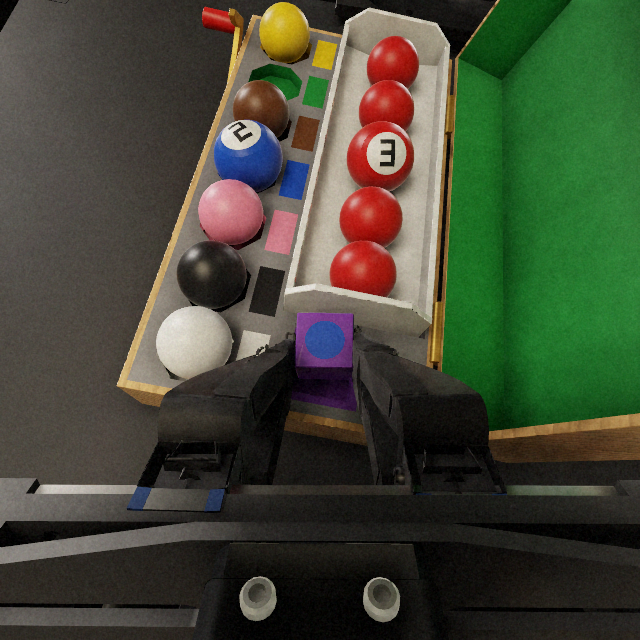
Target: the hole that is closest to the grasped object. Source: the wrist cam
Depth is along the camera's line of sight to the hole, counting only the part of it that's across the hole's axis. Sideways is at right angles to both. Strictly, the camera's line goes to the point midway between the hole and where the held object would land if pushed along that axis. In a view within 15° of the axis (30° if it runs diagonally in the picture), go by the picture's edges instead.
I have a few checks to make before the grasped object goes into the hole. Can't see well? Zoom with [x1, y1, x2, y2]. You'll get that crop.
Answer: [230, 280, 400, 450]
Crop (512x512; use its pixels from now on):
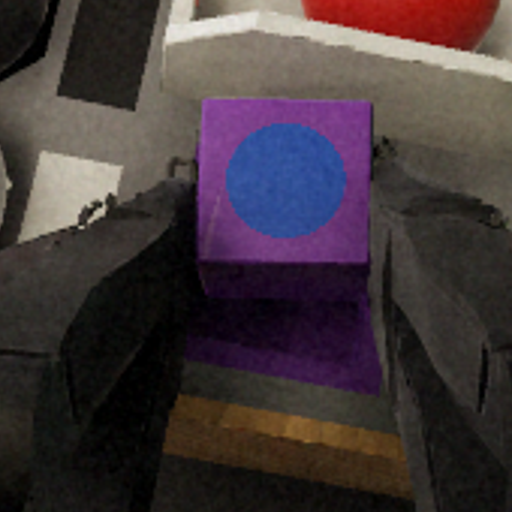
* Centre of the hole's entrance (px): [284, 266]
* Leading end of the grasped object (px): [286, 223]
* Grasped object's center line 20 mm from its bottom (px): [285, 184]
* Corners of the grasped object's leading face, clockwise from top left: [212, 147], [364, 151], [364, 302], [206, 298]
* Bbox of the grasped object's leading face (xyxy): [206, 147, 364, 302]
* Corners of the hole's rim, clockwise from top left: [215, 168], [383, 203], [357, 369], [180, 331]
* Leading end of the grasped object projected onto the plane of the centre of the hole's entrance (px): [282, 233]
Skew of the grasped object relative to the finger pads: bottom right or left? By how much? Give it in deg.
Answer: 0 deg
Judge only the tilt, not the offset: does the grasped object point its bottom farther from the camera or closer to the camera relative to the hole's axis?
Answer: Farther
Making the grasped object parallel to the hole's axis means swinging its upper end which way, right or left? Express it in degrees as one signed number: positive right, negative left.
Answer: 6
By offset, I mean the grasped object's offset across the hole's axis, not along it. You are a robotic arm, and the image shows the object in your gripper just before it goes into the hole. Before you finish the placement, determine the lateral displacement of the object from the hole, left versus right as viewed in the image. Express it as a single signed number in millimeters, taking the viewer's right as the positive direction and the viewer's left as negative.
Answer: -2.1 mm
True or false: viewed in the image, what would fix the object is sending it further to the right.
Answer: True
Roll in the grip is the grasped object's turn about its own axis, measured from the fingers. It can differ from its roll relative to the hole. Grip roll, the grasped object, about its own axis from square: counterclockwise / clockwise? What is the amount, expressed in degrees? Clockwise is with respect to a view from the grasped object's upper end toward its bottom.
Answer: Clockwise, 2 deg
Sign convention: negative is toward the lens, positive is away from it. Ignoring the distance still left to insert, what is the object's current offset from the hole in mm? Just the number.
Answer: 4.4
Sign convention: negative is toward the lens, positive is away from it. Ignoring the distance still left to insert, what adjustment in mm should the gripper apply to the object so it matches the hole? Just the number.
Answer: -4.4
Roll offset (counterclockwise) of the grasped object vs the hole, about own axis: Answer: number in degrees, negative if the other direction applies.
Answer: 9
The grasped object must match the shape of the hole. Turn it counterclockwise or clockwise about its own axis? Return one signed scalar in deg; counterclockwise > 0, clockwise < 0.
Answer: -9
